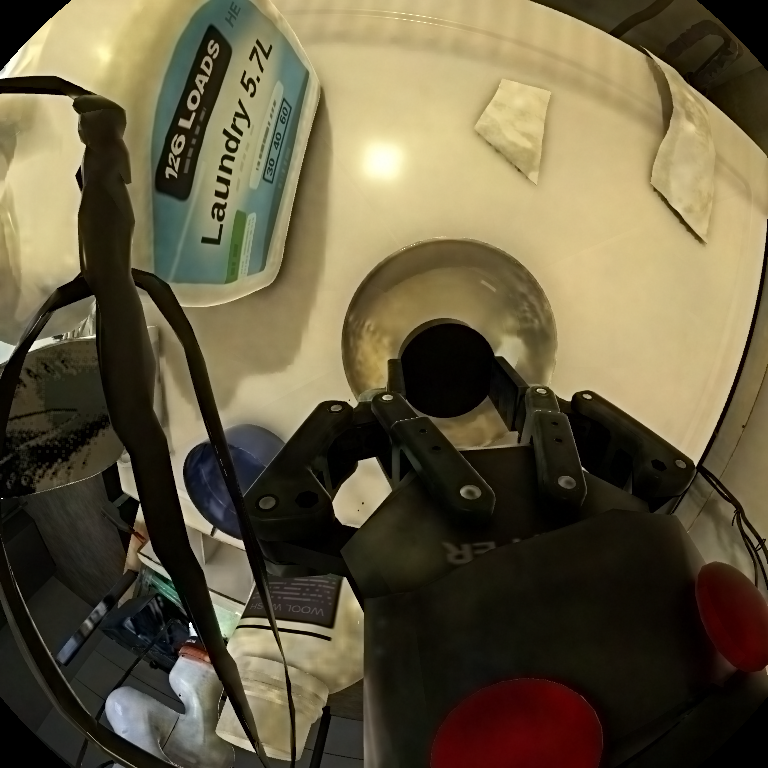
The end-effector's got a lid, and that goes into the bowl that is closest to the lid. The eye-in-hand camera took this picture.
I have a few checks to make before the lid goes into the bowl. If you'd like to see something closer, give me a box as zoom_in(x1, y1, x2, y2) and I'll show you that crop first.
zoom_in(240, 200, 600, 560)
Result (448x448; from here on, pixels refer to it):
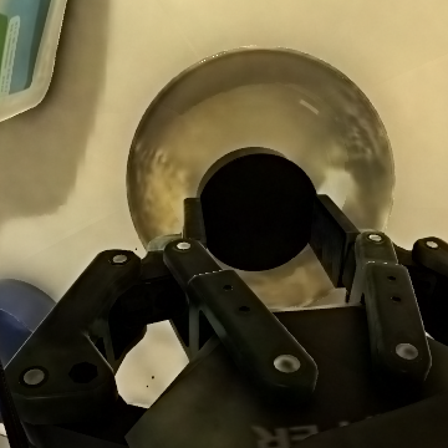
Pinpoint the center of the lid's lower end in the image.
(253, 203)
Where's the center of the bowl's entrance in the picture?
(265, 188)
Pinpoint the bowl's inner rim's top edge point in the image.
(268, 50)
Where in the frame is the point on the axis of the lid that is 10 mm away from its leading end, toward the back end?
(257, 211)
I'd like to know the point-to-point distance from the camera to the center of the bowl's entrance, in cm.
21.3 cm
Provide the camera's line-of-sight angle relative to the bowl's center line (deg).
13 degrees
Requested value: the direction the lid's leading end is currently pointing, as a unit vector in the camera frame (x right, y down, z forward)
[-0.01, -0.36, 0.93]
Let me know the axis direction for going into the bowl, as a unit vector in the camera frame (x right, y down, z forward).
[0.10, -0.29, 0.95]
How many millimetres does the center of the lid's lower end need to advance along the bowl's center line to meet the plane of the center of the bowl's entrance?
Hard to tell from nearly end-on: probably 27 to 49 mm. A side view would settle it.
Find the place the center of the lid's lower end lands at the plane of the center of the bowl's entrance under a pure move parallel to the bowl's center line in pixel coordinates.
(248, 187)
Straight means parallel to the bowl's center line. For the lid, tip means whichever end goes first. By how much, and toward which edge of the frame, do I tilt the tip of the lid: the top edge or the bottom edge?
4° toward the bottom edge
